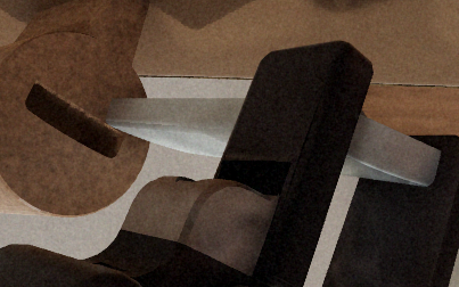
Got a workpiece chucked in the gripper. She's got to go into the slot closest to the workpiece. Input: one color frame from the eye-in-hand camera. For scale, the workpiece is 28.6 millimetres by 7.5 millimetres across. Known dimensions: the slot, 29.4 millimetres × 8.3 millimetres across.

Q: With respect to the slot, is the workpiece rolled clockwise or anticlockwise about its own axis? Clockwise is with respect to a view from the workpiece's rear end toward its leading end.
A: Anticlockwise
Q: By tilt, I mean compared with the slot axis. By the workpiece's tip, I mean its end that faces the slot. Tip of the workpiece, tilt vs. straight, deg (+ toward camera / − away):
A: -13°
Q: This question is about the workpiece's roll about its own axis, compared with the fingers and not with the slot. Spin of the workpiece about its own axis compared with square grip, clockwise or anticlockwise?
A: Anticlockwise
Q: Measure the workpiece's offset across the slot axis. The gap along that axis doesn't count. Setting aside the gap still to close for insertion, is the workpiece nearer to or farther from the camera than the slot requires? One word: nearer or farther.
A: farther
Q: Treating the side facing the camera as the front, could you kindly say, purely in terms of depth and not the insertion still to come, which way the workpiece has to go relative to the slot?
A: Toward the front
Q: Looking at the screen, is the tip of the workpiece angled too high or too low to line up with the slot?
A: Too high
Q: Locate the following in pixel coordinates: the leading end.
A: (153,128)
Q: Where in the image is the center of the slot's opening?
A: (76,122)
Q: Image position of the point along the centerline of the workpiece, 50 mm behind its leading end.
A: (252,137)
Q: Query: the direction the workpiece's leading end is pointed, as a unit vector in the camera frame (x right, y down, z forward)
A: [-0.57, 0.00, 0.82]
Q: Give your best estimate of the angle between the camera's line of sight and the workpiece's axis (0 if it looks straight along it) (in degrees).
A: 25°
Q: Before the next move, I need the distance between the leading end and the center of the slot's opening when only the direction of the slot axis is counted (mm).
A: 5.9 mm
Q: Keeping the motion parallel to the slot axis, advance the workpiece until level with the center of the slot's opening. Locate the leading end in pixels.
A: (141,129)
